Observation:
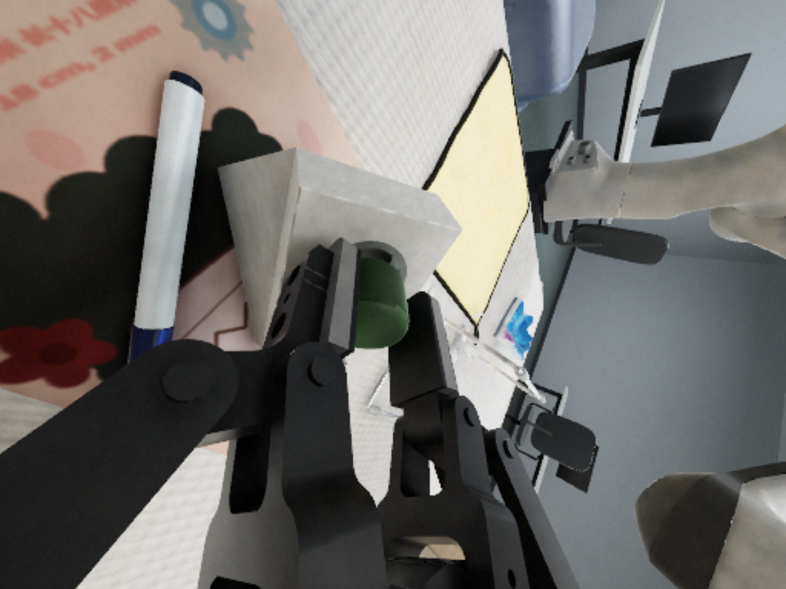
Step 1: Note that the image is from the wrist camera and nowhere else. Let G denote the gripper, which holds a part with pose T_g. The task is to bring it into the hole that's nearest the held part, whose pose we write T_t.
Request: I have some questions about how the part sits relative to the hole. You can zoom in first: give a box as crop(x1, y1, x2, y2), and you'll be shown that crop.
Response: crop(270, 190, 430, 350)
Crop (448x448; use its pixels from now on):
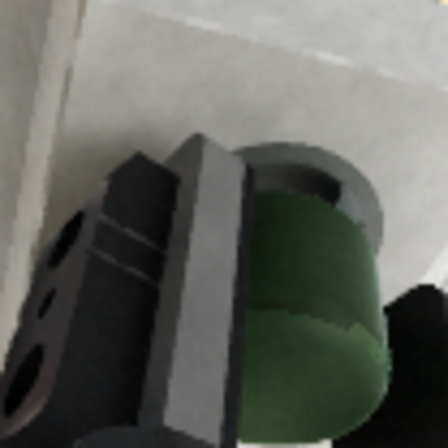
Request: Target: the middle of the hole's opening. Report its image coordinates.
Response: (261, 250)
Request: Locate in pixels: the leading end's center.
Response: (267, 269)
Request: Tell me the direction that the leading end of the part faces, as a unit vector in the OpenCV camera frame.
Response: [-0.05, -0.76, 0.65]
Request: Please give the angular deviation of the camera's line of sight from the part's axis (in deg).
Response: 47°
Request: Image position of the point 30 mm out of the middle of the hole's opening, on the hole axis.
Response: (311, 435)
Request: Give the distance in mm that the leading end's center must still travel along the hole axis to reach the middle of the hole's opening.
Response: 5.1 mm
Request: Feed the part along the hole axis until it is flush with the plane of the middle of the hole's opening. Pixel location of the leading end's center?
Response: (259, 243)
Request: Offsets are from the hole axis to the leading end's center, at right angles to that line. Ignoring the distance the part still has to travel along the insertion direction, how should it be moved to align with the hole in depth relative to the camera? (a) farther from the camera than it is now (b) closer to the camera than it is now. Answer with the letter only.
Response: a
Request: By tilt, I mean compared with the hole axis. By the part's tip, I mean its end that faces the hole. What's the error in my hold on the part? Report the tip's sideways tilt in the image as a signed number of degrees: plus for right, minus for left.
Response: 12°
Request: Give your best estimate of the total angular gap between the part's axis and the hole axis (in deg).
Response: 12°
